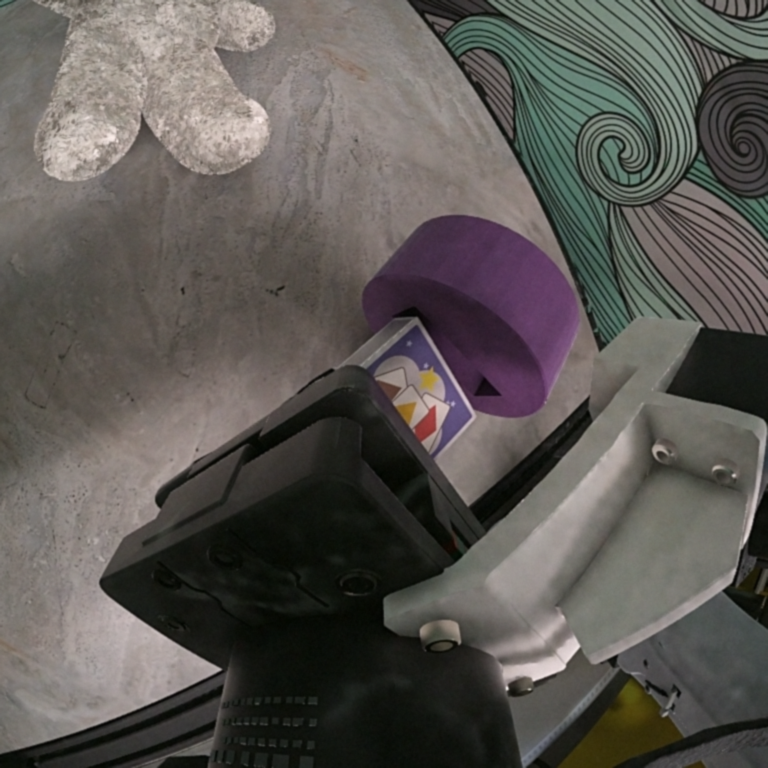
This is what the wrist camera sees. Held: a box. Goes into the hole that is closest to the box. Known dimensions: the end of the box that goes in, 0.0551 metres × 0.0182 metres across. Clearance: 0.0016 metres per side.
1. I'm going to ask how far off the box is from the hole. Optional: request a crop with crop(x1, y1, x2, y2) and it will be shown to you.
crop(330, 230, 570, 470)
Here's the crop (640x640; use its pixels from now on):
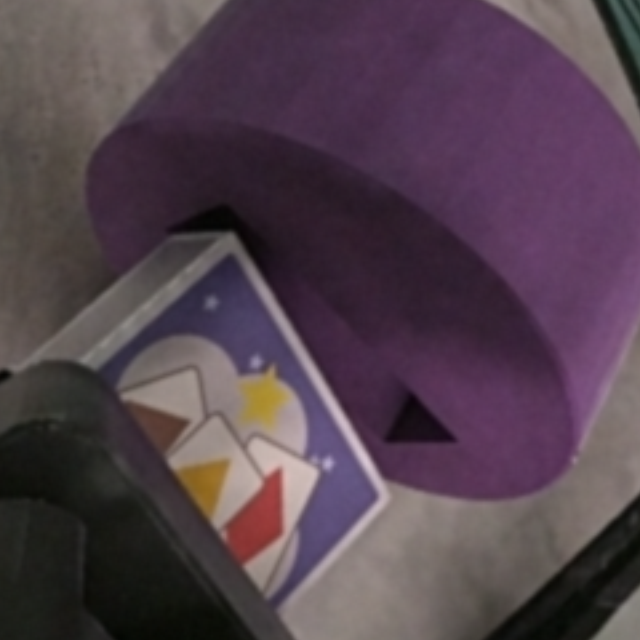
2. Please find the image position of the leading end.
x=289, y=366
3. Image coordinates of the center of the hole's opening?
x=314, y=335
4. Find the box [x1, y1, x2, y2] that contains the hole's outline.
[163, 202, 459, 443]
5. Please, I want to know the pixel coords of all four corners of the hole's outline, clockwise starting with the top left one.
x=163, y=229, x=225, y=202, x=459, y=442, x=383, y=443
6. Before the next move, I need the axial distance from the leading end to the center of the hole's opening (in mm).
7
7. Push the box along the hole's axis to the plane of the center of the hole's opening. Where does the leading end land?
x=311, y=333
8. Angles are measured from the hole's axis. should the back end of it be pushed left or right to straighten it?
right
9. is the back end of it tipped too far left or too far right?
left
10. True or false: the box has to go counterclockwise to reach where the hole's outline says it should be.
True.
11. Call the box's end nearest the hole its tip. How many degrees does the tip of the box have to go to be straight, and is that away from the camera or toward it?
2°, toward the camera
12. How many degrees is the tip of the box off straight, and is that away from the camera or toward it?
2°, away from the camera
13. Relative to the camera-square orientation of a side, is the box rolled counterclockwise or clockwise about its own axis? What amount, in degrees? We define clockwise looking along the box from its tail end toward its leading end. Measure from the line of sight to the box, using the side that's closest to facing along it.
28 degrees clockwise
